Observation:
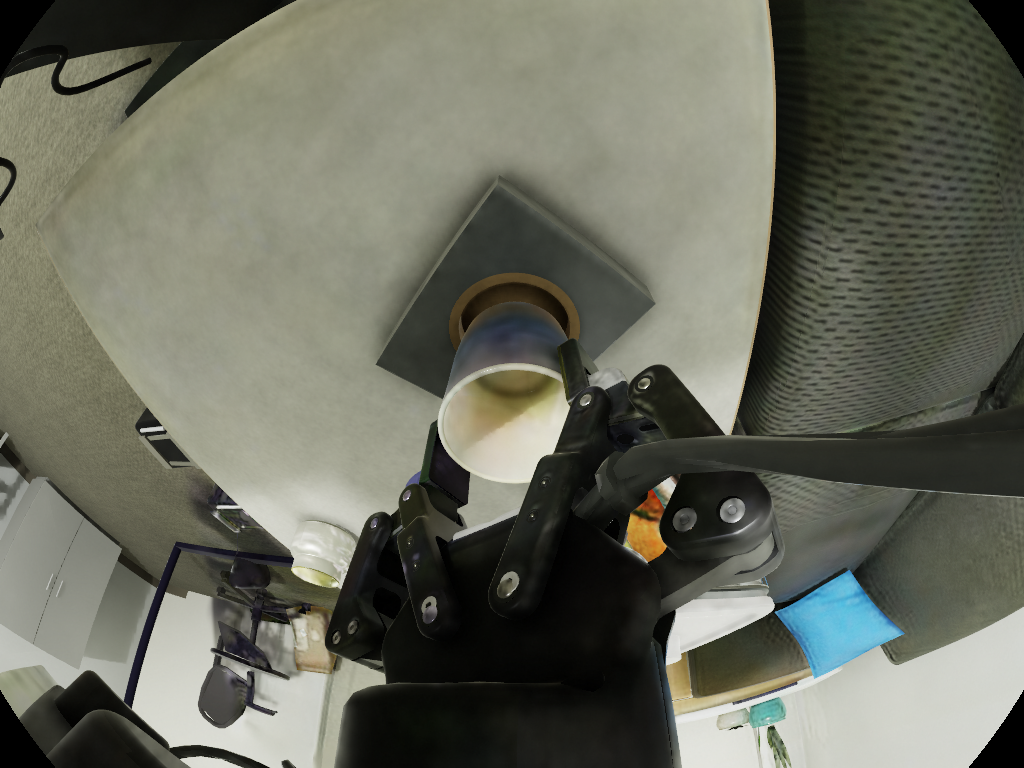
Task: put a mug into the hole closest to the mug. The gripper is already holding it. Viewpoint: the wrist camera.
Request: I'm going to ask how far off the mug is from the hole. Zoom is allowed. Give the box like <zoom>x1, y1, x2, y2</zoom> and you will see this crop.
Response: <zoom>380, 220, 640, 480</zoom>
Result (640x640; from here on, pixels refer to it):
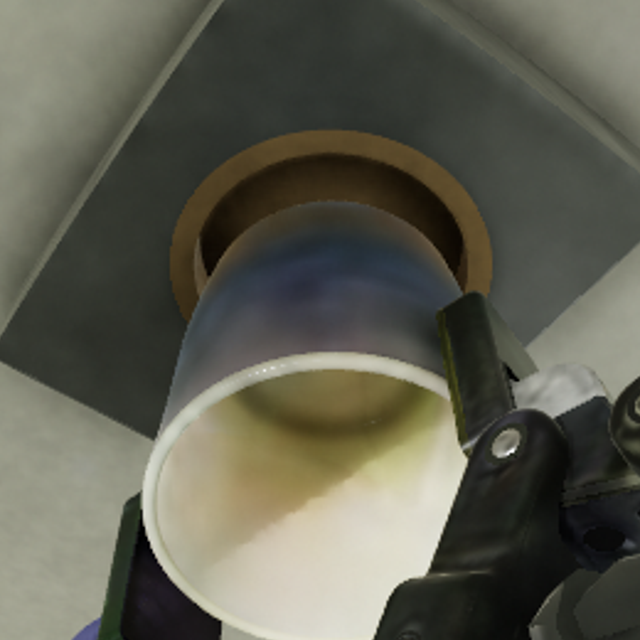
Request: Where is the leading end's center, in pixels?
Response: [331, 314]
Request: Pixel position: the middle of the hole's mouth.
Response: [330, 274]
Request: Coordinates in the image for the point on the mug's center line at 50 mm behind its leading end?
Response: [333, 458]
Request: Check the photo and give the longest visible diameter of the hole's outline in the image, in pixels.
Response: 274 px
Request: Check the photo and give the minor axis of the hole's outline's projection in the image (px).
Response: 224 px
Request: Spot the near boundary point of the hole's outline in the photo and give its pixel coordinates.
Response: [332, 153]
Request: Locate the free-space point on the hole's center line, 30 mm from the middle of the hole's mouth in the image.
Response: [329, 359]
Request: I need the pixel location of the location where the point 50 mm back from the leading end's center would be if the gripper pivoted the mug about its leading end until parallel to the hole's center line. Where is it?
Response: [329, 485]
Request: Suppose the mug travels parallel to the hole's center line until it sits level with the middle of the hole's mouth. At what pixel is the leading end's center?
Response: [332, 276]
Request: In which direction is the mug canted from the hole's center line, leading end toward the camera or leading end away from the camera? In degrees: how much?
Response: Away, 7°
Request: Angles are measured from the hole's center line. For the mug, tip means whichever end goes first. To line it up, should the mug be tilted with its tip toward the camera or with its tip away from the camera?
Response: Tilt it 7° with its tip toward the camera.
